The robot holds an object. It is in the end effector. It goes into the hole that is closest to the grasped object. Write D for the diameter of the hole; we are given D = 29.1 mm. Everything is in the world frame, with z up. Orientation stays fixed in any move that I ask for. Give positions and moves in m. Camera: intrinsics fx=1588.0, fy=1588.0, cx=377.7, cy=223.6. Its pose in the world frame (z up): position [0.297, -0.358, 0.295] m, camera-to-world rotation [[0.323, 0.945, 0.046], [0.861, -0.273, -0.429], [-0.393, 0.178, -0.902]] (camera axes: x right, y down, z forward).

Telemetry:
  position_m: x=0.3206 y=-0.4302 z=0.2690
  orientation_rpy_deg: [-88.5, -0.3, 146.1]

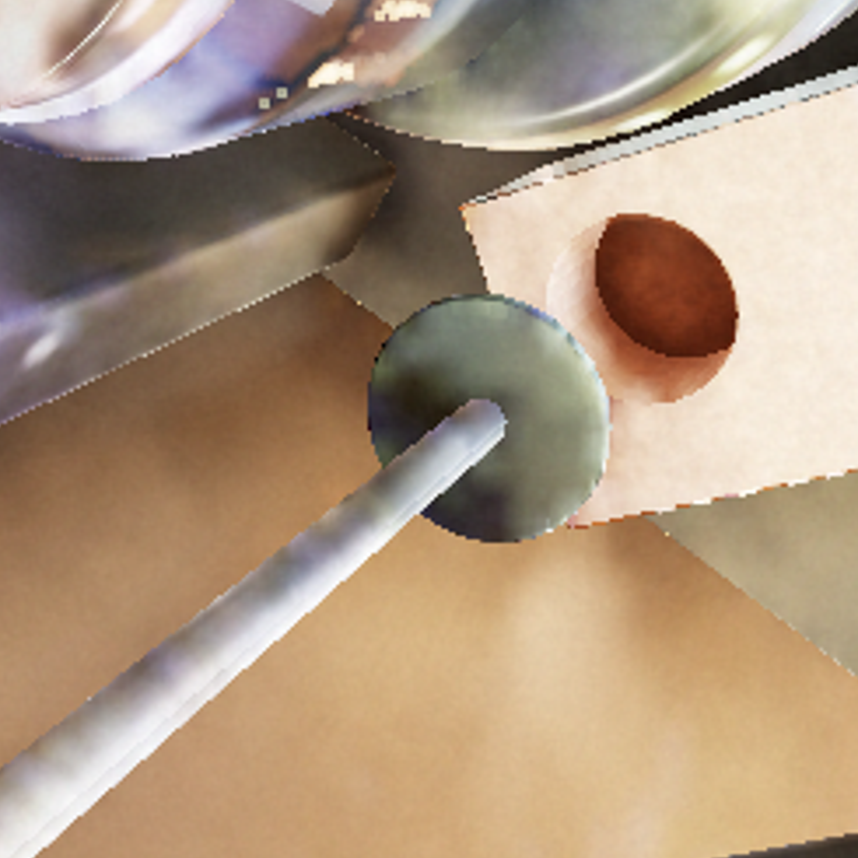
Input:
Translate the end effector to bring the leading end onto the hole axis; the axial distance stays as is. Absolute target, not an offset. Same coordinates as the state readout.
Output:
x=0.3265 y=-0.4363 z=0.2690
